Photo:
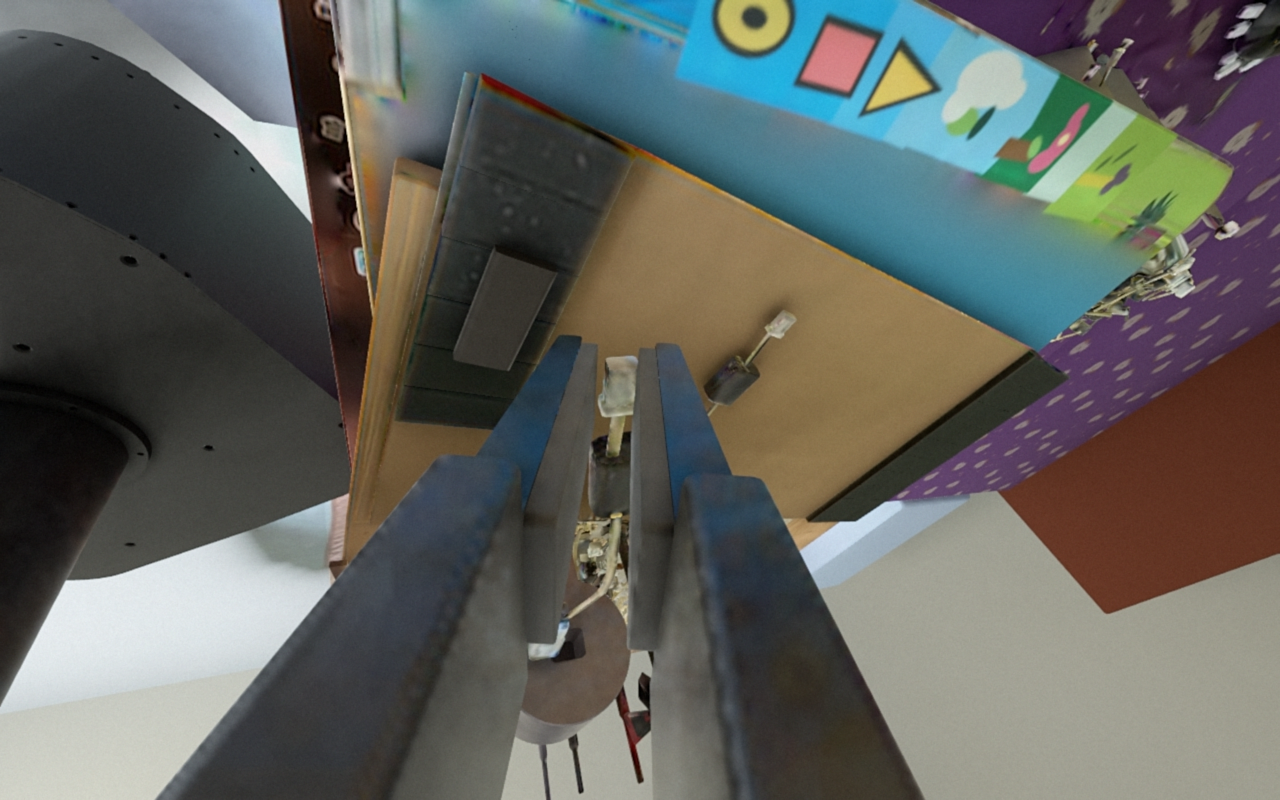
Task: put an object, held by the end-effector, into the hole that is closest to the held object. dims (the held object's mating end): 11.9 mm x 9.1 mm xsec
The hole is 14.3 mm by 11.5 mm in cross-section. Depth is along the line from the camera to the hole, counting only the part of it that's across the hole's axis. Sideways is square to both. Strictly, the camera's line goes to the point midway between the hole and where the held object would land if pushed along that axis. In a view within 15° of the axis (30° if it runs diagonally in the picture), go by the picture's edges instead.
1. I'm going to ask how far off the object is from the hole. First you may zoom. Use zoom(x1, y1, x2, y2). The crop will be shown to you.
zoom(460, 570, 630, 740)
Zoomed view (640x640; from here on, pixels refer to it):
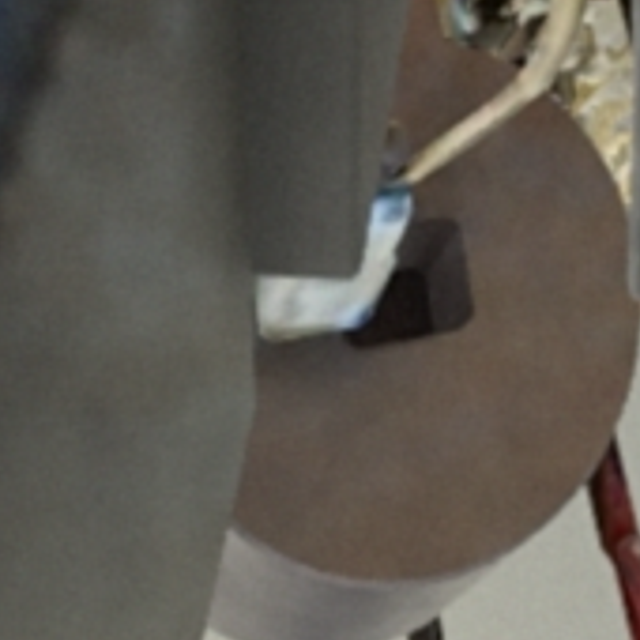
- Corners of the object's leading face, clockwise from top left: (250, 256), (359, 235), (372, 324), (260, 347)
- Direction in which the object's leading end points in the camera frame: [-0.27, 0.74, 0.61]

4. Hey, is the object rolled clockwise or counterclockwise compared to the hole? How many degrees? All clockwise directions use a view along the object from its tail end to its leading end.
1 degree counterclockwise
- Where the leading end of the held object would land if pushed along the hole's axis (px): (310, 292)
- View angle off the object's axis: 22 degrees
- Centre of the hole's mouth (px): (403, 280)

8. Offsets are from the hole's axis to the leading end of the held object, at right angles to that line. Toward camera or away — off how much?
6 mm toward the camera.

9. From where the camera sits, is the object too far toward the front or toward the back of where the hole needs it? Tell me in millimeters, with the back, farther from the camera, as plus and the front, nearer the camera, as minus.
-6 mm

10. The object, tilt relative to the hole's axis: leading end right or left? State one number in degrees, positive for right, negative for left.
+5

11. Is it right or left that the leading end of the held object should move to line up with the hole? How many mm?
8 mm right

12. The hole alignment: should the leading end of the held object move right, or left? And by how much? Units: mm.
8 mm right
